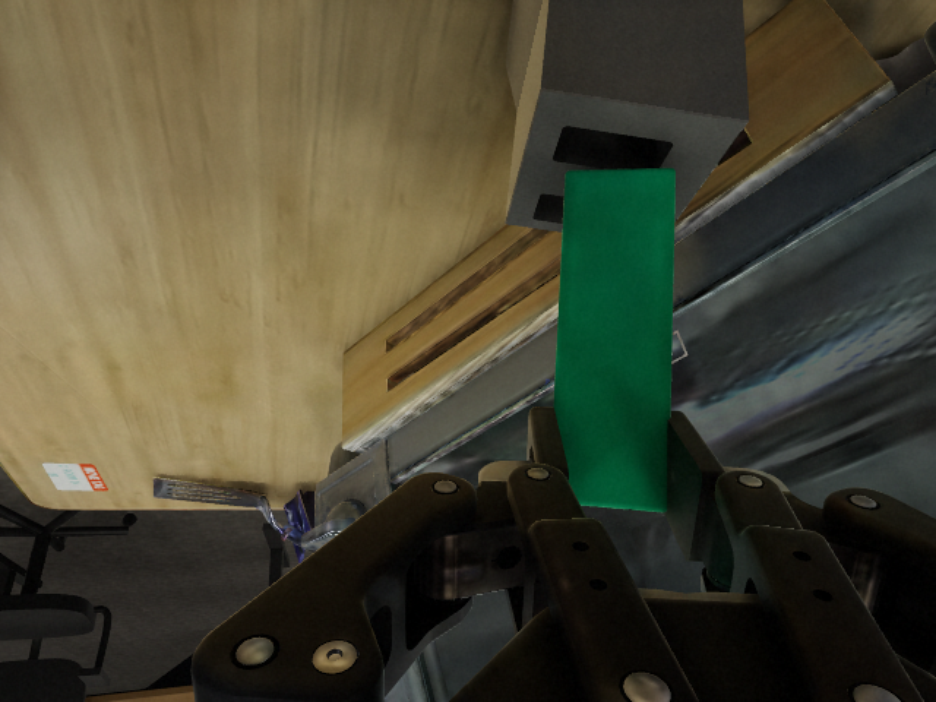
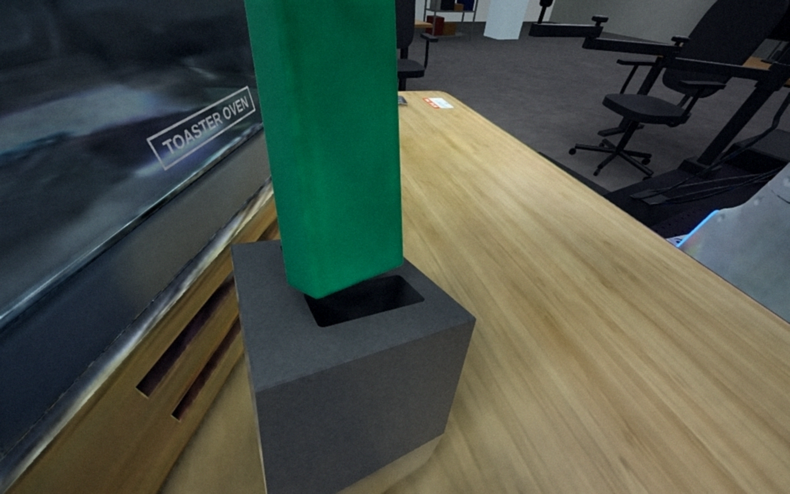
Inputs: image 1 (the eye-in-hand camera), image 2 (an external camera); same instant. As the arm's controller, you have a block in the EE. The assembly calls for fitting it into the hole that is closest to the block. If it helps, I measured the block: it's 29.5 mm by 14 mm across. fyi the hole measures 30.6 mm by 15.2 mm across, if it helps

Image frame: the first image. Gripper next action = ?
Swing the block's rear end 12 degrees toward the camera, pivoting on its leading end. Turn it 16 degrees clockwise, as seen from its rear end. Move the block 2.5 mm left and 4.4 mm toward the camera. Then guide it straight in.

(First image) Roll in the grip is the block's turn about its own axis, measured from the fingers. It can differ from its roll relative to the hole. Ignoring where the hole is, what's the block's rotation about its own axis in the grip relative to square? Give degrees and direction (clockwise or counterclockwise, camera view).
11° counterclockwise
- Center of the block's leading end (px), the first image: [619, 178]
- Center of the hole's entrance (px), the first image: [611, 152]
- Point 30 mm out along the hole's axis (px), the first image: [607, 244]
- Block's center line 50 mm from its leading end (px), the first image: [612, 352]
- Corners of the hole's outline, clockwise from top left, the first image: [563, 125], [674, 142], [654, 176], [551, 160]
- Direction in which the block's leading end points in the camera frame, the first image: [0.07, -0.98, 0.16]
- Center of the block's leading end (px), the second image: [349, 275]
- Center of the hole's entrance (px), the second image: [365, 297]
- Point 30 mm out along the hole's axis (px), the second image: [375, 189]
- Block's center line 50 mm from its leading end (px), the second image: [331, 65]
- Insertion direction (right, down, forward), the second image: [-0.11, 0.90, 0.42]
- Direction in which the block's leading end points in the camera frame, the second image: [0.04, 0.96, 0.28]
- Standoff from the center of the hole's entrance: 5.7 mm
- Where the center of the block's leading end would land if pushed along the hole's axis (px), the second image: [348, 292]
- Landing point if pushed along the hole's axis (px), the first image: [619, 161]
